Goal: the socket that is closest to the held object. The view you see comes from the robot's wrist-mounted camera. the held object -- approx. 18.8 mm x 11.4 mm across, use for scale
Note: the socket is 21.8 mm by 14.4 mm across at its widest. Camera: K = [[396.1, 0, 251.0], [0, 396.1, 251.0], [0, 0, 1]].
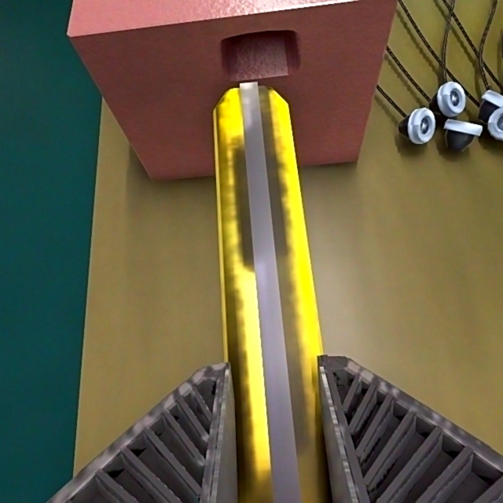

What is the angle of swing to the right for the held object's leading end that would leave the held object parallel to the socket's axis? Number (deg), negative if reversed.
1
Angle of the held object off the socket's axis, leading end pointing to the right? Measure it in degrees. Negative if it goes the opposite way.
-1
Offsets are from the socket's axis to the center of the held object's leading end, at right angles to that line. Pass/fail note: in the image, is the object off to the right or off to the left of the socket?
Off to the left
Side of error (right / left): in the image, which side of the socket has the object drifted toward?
Left
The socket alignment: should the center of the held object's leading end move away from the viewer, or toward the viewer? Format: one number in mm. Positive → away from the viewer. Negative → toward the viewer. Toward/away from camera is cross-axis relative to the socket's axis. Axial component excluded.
-3
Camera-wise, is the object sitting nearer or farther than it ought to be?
farther
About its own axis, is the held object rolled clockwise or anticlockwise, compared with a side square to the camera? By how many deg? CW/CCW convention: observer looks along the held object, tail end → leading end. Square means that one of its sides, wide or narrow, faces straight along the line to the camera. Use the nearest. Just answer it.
clockwise, 1°
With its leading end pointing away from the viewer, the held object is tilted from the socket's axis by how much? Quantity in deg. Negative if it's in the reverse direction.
-1
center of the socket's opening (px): (259, 56)
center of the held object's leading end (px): (249, 100)
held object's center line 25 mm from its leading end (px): (257, 181)
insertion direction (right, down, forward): [-0.05, -0.91, 0.40]
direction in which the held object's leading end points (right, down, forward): [-0.07, -0.92, 0.39]
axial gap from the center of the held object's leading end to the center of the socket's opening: 11 mm
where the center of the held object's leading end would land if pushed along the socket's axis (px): (247, 68)
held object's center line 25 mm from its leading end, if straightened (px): (255, 181)
